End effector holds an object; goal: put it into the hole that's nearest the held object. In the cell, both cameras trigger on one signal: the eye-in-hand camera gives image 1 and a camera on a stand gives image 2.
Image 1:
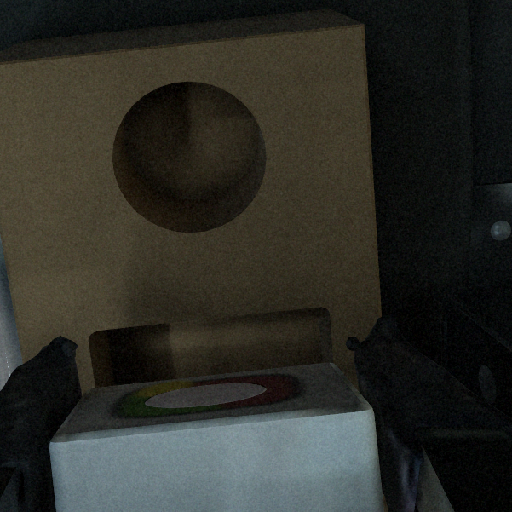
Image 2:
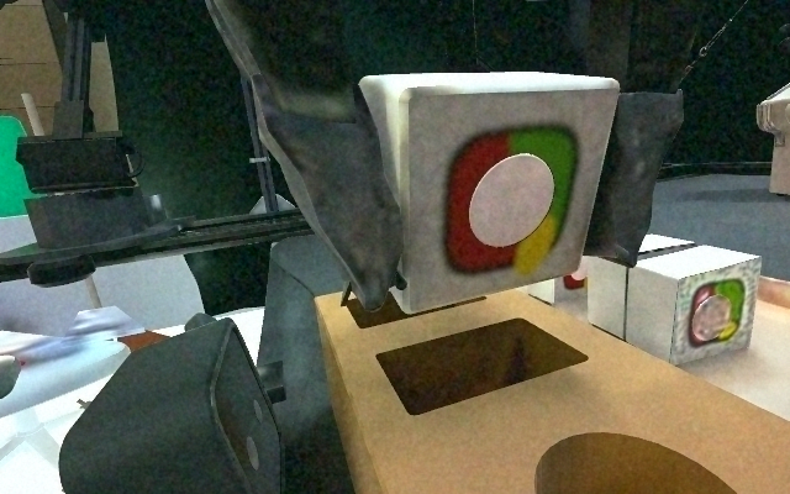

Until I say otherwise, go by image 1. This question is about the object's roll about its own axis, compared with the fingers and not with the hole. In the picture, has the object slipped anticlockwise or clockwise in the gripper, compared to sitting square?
anticlockwise
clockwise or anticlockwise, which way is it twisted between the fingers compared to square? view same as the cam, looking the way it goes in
anticlockwise
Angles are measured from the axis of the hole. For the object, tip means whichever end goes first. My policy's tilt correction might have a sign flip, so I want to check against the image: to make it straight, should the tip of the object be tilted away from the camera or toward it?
The tip should be tilted toward the camera.
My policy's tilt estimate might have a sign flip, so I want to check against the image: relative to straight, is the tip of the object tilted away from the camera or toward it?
The tip is tilted away from the camera.
